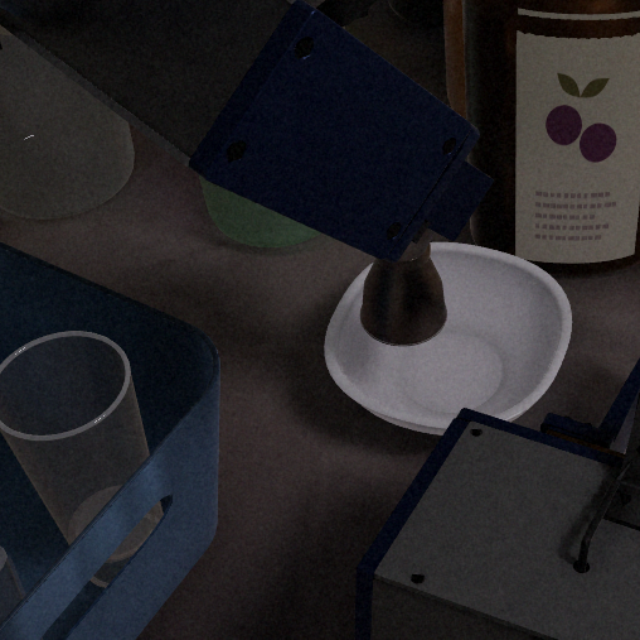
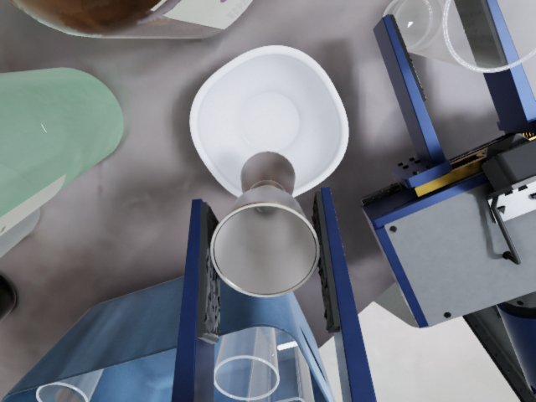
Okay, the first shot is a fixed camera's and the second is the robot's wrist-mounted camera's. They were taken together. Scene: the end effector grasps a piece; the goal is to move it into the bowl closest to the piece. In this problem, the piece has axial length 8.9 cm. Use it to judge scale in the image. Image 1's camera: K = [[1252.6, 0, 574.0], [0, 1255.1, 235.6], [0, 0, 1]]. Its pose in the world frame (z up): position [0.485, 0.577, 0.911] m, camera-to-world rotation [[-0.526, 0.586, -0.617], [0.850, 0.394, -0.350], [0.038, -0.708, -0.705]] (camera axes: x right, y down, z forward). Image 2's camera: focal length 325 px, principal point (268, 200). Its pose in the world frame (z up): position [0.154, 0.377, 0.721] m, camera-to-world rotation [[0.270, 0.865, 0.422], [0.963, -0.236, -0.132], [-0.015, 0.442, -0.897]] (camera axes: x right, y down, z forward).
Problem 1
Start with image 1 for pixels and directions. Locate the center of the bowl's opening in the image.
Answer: (449, 327)
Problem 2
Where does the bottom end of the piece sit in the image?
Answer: (403, 314)
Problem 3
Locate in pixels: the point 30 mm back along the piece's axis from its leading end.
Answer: (403, 261)
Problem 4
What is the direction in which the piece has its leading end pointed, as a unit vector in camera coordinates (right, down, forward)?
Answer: [-0.08, 0.72, 0.69]
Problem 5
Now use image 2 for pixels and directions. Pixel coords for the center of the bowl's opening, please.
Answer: (269, 133)
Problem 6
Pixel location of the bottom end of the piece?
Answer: (268, 177)
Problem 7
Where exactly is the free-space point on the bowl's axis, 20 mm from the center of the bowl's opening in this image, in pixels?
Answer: (269, 141)
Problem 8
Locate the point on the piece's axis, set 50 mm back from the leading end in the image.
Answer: (268, 211)
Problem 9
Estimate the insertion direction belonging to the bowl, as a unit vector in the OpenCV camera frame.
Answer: [0.01, -0.44, 0.90]
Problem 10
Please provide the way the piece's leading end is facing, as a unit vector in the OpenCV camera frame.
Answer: [0.00, -0.40, 0.92]
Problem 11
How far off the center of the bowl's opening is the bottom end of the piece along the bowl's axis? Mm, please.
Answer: 24.2 mm
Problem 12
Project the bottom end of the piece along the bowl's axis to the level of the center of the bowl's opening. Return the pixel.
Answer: (268, 164)
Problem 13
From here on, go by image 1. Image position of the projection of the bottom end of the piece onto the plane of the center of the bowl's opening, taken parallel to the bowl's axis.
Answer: (407, 353)
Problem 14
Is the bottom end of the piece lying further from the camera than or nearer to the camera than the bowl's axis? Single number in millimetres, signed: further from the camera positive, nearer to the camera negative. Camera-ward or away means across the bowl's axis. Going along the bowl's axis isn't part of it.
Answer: -12.3
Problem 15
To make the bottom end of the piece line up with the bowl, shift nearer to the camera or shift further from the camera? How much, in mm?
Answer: further, 12.3 mm
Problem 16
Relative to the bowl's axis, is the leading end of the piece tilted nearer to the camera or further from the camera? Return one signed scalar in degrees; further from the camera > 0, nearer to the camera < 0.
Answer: -1
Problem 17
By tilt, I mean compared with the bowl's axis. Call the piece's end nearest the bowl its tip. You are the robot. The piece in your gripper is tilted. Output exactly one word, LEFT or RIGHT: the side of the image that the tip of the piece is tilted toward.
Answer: LEFT
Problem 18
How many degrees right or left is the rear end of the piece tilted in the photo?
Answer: 3° right.
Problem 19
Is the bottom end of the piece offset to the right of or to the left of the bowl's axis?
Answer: left
